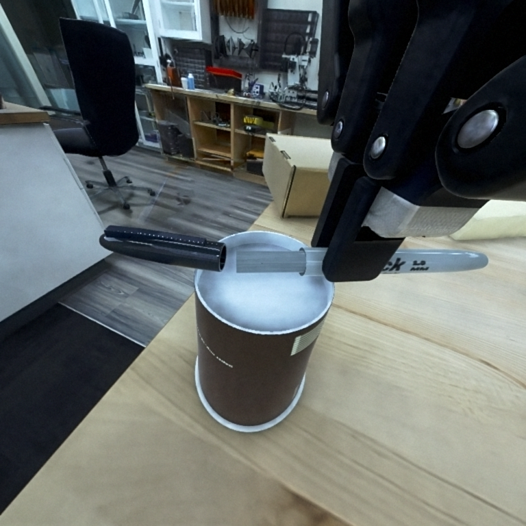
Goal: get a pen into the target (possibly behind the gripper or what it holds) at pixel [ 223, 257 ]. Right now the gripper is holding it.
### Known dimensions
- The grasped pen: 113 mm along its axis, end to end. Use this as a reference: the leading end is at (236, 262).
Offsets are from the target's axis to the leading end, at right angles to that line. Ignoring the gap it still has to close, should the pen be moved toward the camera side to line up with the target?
No
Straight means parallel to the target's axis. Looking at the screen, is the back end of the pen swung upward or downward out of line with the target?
upward
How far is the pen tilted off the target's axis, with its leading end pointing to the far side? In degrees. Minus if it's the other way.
-7.8
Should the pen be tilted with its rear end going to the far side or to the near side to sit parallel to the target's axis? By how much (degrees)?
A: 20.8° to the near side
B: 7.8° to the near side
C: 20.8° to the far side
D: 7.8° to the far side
B
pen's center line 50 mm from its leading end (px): (354, 261)
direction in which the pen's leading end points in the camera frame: [-0.99, 0.01, -0.12]
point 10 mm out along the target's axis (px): (246, 261)
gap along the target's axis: 6.3 mm
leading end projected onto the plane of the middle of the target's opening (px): (220, 259)
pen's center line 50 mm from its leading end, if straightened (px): (362, 280)
